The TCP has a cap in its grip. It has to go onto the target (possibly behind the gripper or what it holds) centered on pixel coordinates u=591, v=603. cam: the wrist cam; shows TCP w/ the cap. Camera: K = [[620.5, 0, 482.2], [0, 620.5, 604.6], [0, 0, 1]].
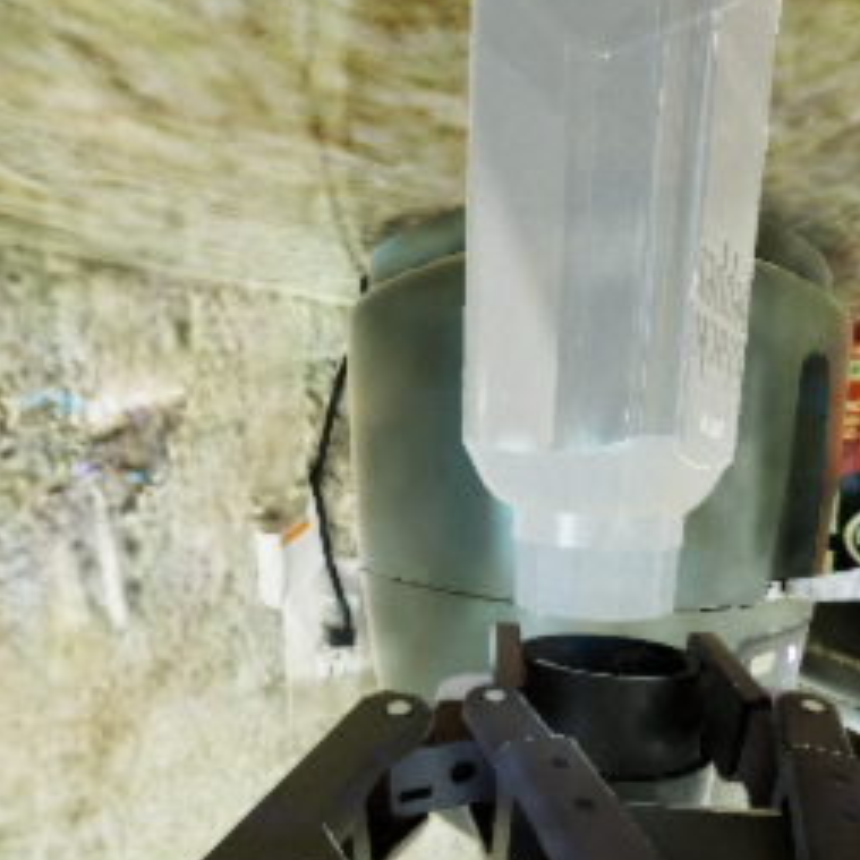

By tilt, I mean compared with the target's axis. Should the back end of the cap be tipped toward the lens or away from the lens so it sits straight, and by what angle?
Away from the lens, 2.7°
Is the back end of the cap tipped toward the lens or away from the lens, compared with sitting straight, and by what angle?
Toward the lens, 2.7°
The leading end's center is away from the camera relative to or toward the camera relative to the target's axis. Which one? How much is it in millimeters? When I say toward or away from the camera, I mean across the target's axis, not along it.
Hard to tell from this view: somewhere between 25.0 mm toward and 5.0 mm toward. A closer look or another angle would help.
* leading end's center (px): [609, 651]
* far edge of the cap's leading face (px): [609, 634]
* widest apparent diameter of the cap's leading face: 190 px
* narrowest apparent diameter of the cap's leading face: 40 px
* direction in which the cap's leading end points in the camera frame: [0.04, -0.99, -0.15]
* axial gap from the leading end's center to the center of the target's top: 10.1 mm
